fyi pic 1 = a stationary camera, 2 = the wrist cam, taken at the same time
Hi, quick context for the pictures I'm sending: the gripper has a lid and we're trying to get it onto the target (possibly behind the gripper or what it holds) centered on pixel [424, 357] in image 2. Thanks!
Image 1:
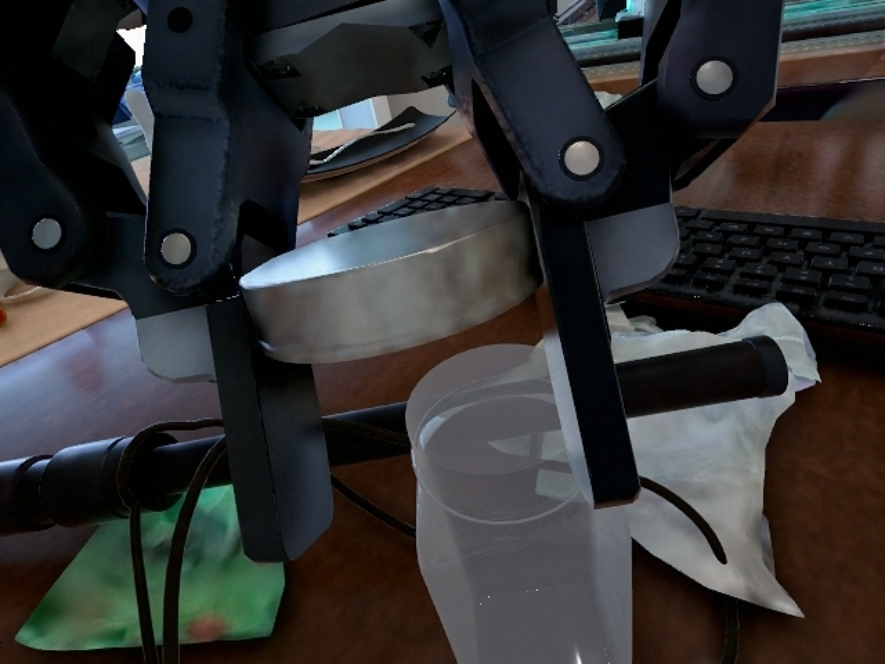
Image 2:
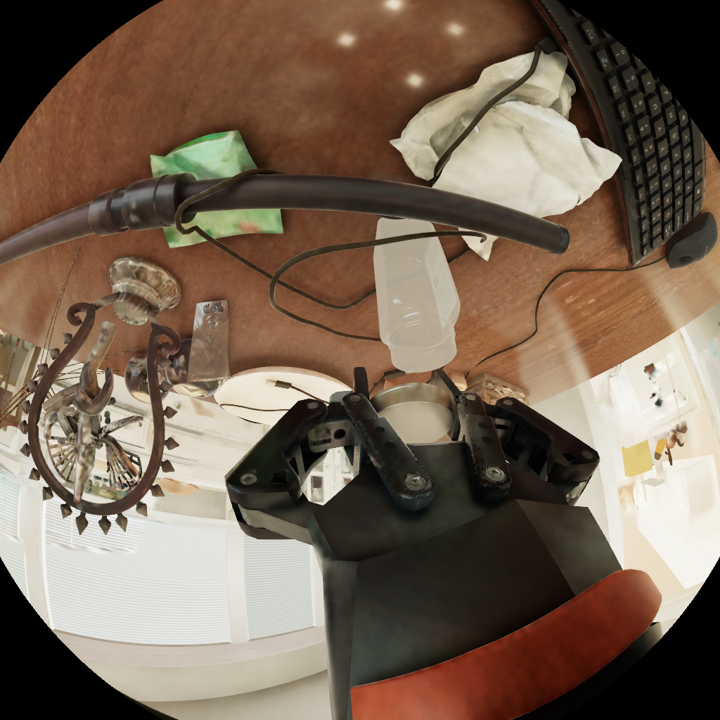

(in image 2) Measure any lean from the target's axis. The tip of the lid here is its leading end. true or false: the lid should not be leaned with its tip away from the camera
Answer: true
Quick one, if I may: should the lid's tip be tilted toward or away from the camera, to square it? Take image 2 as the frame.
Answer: Toward
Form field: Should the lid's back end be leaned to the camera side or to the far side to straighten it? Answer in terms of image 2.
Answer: The back end should be leaned 15.4° to the far side.
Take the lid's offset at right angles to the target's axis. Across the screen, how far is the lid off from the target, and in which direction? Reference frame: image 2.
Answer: 13 mm to the left
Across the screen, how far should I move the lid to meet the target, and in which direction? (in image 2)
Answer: 13 mm to the right
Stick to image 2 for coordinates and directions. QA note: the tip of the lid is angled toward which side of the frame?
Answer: Left
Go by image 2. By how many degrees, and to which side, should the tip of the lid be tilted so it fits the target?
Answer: 1.5° to the right
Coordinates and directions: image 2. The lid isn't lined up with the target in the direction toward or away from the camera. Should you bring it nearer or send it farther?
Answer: Nearer
